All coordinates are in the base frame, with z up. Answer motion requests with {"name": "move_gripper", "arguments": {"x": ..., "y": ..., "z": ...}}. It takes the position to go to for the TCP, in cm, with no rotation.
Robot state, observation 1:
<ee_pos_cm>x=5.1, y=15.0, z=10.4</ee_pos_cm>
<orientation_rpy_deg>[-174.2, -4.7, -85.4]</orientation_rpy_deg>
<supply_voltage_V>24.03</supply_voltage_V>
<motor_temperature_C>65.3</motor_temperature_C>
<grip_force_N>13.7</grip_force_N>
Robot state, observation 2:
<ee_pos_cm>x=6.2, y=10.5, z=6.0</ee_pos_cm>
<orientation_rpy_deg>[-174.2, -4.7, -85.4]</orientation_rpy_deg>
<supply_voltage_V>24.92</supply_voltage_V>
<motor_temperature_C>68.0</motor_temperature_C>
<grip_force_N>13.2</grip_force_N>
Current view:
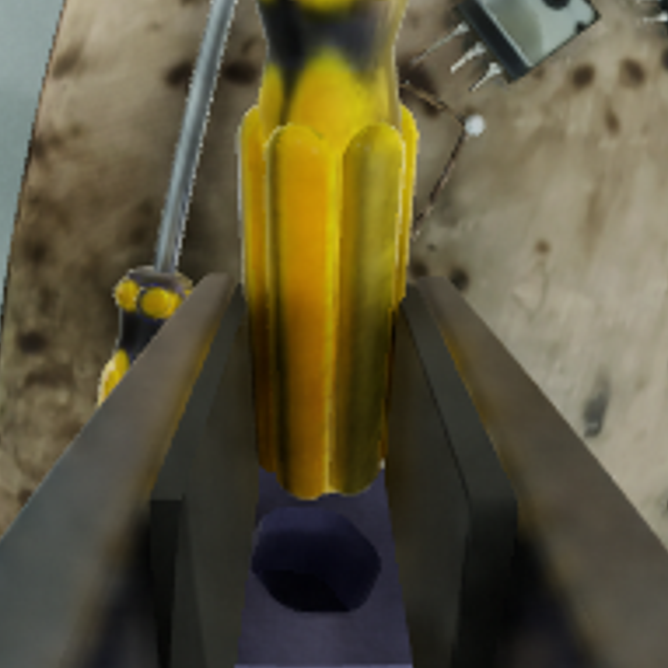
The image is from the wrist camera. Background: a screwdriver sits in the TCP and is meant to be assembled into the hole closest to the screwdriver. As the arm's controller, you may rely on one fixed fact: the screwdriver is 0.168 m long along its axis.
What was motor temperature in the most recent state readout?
68.0 C
